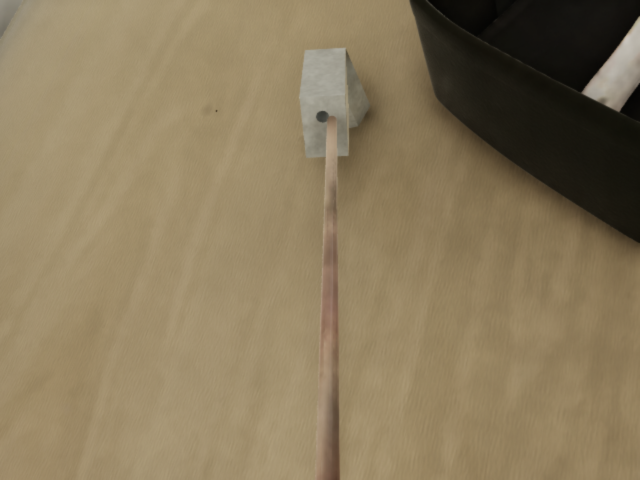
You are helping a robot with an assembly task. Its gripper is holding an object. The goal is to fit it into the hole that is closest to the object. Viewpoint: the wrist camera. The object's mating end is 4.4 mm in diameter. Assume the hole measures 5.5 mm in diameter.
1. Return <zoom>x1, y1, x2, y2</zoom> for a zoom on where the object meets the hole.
<zoom>280, 70, 380, 170</zoom>
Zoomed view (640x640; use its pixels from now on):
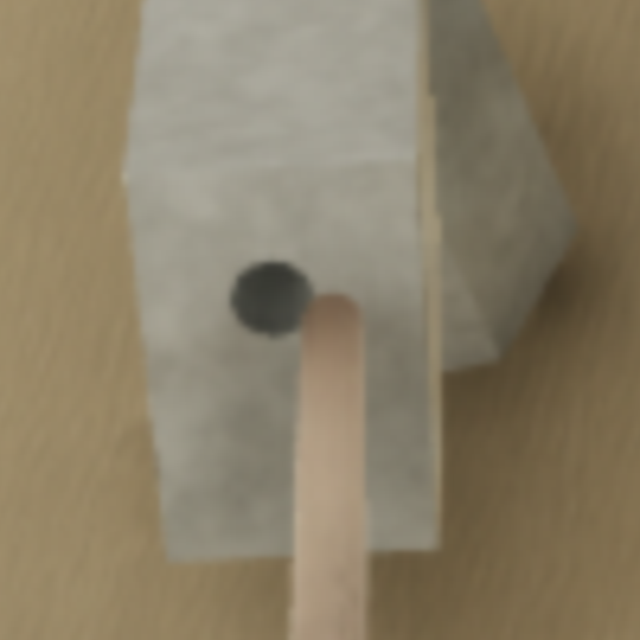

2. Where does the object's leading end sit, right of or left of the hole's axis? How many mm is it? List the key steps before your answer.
Leading end at (333,311), hole at (272,299)
Gap along the axis ≈ 0.5 mm
Pushed straight in, it lands at (333,307)
Its miss has a component of 60.8 px right
Scale that way ≈ 15.63 px/mm
Offset = 60.8 / 15.63 = 3.9 mm
Answer: right, 3.9 mm

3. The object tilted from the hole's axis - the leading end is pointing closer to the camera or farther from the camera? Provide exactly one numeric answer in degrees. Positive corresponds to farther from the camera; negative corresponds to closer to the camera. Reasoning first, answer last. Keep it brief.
Leading end at (333,311)
20 mm back along its center line: (330,514)
If it were straight, that would be at (327,477)
The difference has a component of 38.4 px farther from the camera
At about 14.22 px/mm, that's 38.4 / 14.22 = 2.7 mm
Its rear end leans asin(2.7 / 20) = 8° that way, so its leading end points closer to the camera
Answer: -8
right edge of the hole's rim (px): (315,301)
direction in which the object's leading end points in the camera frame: [0.02, -0.74, 0.67]
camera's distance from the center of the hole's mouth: 26.1 cm
